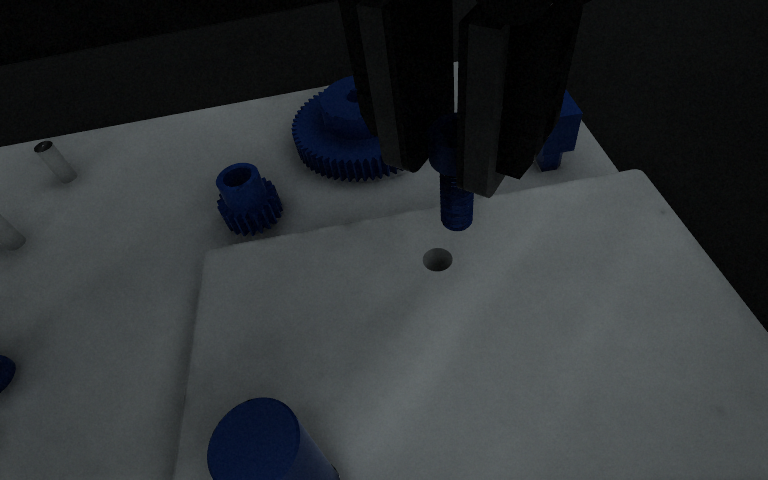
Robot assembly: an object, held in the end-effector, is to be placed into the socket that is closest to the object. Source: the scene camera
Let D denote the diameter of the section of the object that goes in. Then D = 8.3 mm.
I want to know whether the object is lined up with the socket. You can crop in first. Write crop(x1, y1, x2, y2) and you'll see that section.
crop(320, 90, 560, 330)
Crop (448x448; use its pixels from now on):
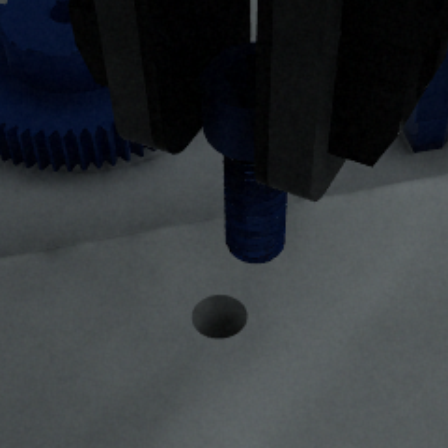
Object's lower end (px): (255, 241)
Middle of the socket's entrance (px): (219, 315)
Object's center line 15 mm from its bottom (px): (253, 161)
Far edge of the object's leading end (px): (253, 220)
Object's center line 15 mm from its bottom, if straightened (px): (254, 161)
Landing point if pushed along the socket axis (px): (255, 343)
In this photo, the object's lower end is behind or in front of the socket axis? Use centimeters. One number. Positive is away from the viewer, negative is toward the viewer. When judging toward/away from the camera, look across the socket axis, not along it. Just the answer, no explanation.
-0.59
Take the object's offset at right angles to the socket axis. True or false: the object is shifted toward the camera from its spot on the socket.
True
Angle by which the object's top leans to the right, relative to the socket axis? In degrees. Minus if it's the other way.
0
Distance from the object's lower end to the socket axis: 0.82 cm
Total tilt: 0 degrees
